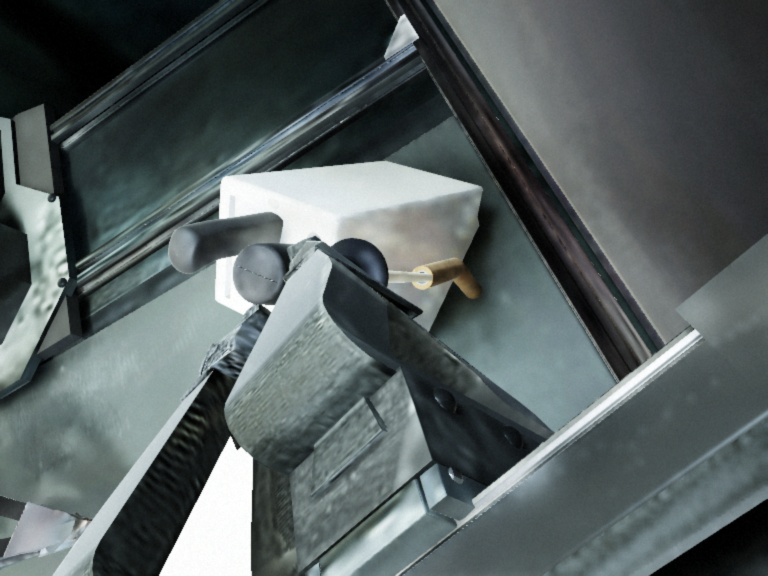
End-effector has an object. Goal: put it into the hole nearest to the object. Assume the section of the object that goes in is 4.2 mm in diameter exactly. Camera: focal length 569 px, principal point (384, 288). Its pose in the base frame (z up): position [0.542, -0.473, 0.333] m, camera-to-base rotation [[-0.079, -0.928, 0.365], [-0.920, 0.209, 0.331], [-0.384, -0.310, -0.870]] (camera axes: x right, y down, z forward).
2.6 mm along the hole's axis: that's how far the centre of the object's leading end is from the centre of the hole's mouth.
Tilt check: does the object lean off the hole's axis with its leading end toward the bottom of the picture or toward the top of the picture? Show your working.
Leading end at (428, 277)
50 mm back along its center line: (387, 276)
If it were straight, that would be at (385, 291)
The difference has a component of 13.4 px toward the top of the picture
At about 2.75 px/mm, that's 13.4 / 2.75 = 4.9 mm
Its tail end leans asin(4.9 / 50) = 6° that way, so its leading end points toward the bottom of the picture
=> Down
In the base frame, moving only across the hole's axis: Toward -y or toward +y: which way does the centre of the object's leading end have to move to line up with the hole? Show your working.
Move toward the bottom of the picture ≈ -0.8 mm, along [-0.91, -0.07, -0.41]
Move away from the viewer ≈ 4.2 mm, along [-0.04, 0.99, -0.10]
y: -0.8 × -0.07 + 4.2 × 0.99 = 4.2 mm
=> +y
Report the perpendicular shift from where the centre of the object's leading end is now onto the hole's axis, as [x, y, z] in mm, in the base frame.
[0.6, 4.2, -0.1]
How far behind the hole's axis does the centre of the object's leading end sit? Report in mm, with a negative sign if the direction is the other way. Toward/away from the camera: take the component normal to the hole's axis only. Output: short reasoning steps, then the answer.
Leading end at (428, 277), hole at (421, 277)
Gap along the axis ≈ 2.6 mm
Pushed straight in, it lands at (430, 277)
Its miss has a component of 8.7 px toward the viewer
Scale that way ≈ 2.1 px/mm
Offset = 8.7 / 2.1 = 4.1 mm
=> -4.1
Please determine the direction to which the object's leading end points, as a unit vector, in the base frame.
[0.32, -0.04, -0.95]
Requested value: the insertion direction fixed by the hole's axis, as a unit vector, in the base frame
[0.41, -0.08, -0.91]
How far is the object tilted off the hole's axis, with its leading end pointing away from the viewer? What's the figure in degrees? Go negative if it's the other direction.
3
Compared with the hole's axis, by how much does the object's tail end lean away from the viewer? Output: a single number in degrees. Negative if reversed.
-3
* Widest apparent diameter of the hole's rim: 13 px
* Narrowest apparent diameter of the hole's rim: 12 px
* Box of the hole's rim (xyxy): [416, 271, 427, 284]
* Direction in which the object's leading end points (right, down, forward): [0.38, -0.01, 0.93]
